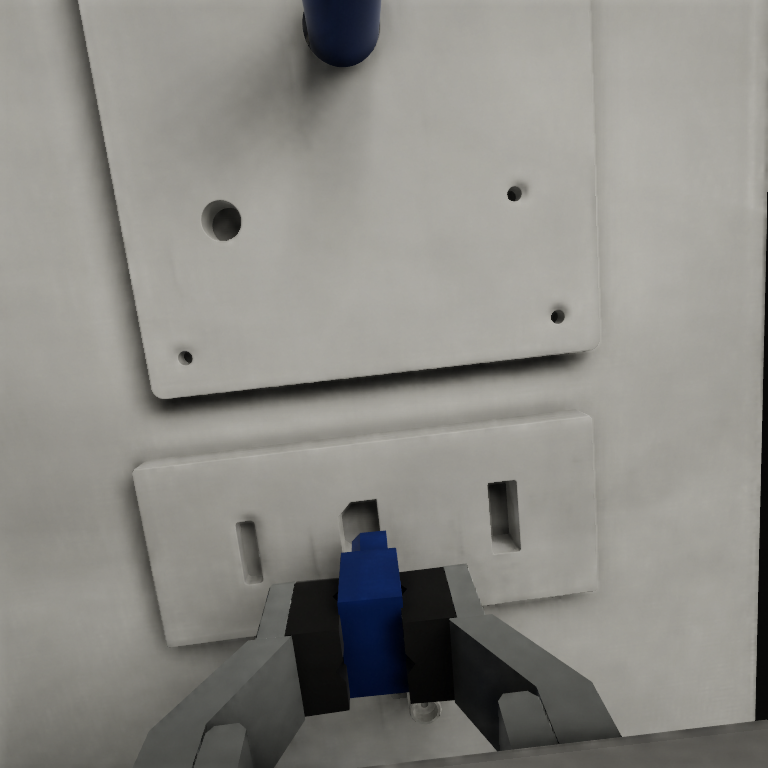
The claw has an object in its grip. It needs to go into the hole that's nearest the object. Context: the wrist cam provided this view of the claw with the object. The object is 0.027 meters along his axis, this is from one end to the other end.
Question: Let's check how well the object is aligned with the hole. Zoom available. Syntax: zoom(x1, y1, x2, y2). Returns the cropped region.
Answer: zoom(270, 400, 540, 670)
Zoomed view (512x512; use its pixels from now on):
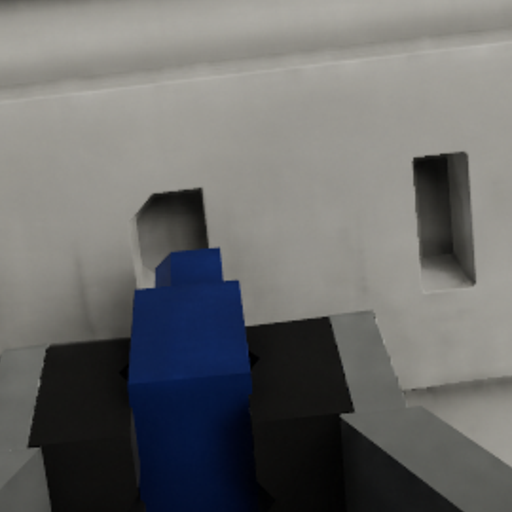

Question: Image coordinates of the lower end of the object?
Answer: (192, 309)

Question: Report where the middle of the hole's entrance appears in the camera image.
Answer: (171, 257)

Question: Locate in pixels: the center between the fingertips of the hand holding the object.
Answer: (195, 373)

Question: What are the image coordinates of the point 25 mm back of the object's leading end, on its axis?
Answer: (197, 458)

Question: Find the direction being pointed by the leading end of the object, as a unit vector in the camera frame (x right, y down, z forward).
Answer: [-0.05, -0.24, 0.97]

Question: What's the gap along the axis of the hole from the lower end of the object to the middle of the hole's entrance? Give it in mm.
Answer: 10 mm

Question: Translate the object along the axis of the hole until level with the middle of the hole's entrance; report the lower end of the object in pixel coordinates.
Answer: (190, 271)

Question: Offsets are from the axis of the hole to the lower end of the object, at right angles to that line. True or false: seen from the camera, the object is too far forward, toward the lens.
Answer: False

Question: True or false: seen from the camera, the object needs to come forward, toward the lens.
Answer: True

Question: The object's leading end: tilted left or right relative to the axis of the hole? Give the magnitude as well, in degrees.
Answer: Right, 1°

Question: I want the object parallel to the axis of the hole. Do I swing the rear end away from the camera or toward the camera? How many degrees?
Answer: Toward, 4°
